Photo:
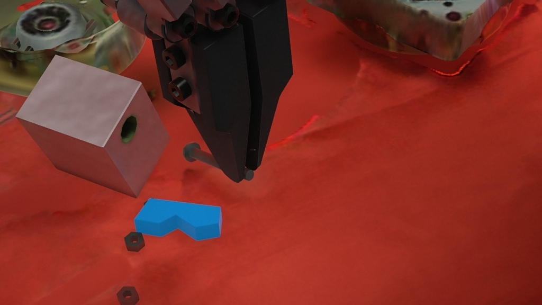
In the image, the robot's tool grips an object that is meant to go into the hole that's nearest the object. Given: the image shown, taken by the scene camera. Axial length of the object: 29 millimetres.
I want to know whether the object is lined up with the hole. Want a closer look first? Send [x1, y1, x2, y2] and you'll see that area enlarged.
[60, 30, 250, 220]
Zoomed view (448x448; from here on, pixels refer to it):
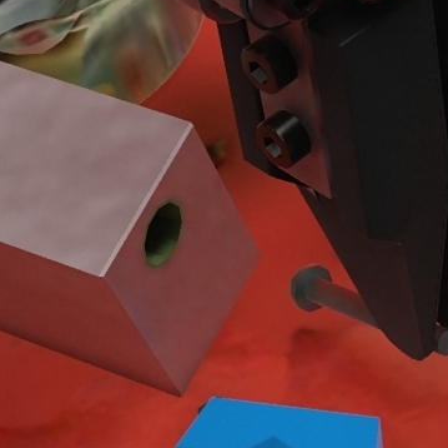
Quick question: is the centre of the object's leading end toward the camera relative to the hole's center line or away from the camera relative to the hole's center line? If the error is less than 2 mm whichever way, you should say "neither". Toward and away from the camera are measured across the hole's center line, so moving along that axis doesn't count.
toward
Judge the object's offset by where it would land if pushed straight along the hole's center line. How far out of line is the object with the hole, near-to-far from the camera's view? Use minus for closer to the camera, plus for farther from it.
-3 mm
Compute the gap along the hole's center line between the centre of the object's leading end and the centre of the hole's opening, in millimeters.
23 mm
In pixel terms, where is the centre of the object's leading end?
(302, 284)
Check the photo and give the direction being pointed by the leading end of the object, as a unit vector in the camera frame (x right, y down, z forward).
[-0.68, -0.25, 0.69]
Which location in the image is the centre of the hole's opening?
(163, 233)
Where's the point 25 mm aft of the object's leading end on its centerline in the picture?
(427, 334)
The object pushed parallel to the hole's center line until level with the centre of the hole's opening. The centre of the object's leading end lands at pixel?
(152, 232)
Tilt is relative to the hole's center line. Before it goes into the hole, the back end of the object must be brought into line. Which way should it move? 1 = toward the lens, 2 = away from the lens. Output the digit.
2
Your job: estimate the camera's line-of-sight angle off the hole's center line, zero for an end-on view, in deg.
61°
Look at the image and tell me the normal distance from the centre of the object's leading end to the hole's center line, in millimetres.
3 mm
